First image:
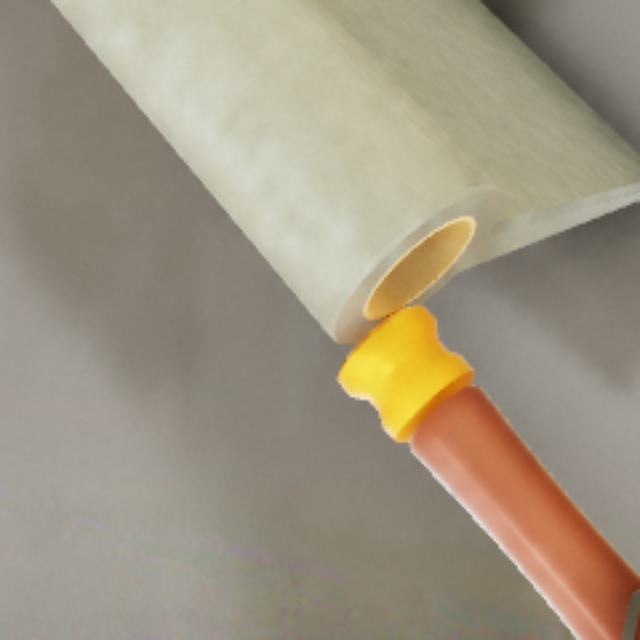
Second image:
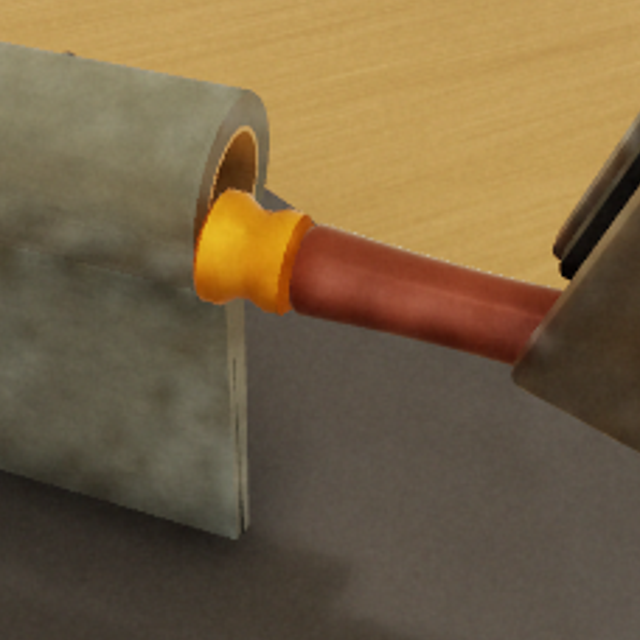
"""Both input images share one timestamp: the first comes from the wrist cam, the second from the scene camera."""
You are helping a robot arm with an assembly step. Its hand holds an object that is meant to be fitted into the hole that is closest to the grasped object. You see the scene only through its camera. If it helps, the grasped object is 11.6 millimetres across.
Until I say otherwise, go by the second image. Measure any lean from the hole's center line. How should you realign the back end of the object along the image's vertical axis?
Tilt it up

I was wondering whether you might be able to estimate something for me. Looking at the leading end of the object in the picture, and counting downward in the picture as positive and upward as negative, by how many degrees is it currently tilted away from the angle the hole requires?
-2°

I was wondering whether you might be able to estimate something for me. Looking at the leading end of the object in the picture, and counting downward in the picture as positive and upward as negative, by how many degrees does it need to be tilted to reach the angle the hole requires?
+2°

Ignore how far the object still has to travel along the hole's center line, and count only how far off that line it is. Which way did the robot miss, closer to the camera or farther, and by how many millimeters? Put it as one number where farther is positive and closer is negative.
-7.3 mm

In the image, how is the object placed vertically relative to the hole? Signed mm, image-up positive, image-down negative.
-5.6 mm

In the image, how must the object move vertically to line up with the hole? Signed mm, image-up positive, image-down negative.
+5.6 mm

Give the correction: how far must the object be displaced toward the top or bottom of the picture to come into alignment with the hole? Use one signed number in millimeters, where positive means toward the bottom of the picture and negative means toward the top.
-5.6 mm
